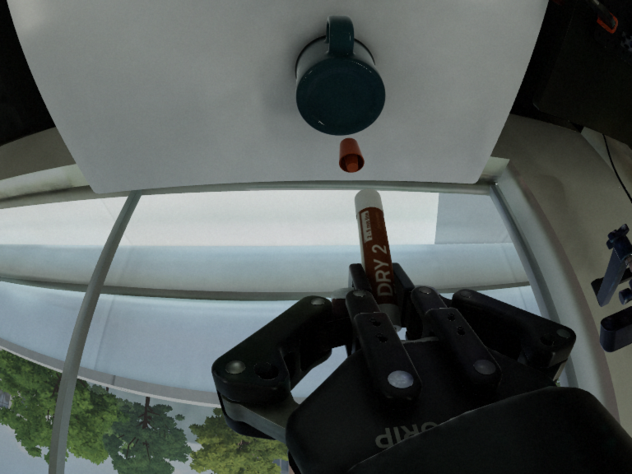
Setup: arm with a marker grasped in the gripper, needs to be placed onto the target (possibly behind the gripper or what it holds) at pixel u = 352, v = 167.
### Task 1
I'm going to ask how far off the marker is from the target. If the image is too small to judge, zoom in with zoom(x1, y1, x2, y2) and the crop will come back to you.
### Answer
zoom(310, 140, 410, 240)
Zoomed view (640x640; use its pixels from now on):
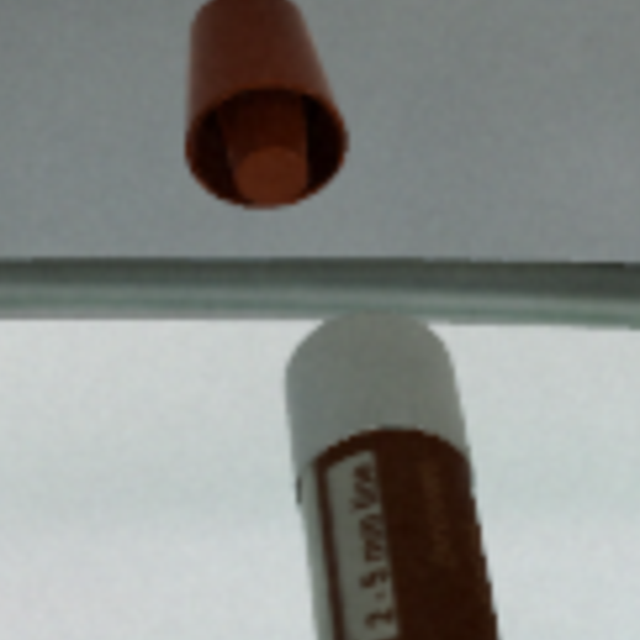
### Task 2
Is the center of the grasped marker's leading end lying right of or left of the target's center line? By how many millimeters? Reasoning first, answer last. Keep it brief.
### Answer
Leading end at (366, 368), target at (272, 177)
Gap along the axis ≈ 28.5 mm
Pushed straight on, it lands at (332, 193)
Its miss has a component of 57.0 px right
Scale that way ≈ 8.82 px/mm
Offset = 57.0 / 8.82 = 6.5 mm
Final answer: Right, 6.5 mm
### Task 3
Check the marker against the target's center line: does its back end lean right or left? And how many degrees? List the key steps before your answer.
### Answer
Leading end at (366, 368)
30 mm back along its center line: (402, 594)
If it were straight, that would be at (407, 595)
The difference has a component of 4.6 px left
At about 10.69 px/mm, that's 4.6 / 10.69 = 0.4 mm
Its back end leans asin(0.4 / 30) = 1° that way, so its leading end points right
Final answer: Left, 1 degree
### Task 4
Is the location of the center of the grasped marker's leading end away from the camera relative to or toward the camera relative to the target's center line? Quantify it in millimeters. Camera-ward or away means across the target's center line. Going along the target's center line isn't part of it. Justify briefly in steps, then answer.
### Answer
Leading end at (366, 368), target at (272, 177)
Gap along the axis ≈ 28.5 mm
Pushed straight on, it lands at (332, 193)
Its miss has a component of 25.3 px away from the camera
Scale that way ≈ 6.67 px/mm
Offset = 25.3 / 6.67 = 3.8 mm
Final answer: Away, 3.8 mm
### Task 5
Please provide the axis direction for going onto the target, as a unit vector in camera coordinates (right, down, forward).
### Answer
[-0.02, -0.79, 0.61]
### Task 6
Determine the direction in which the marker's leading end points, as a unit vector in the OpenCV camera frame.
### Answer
[0.00, -0.79, 0.61]
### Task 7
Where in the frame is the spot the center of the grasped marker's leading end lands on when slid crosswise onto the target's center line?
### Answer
(300, 353)
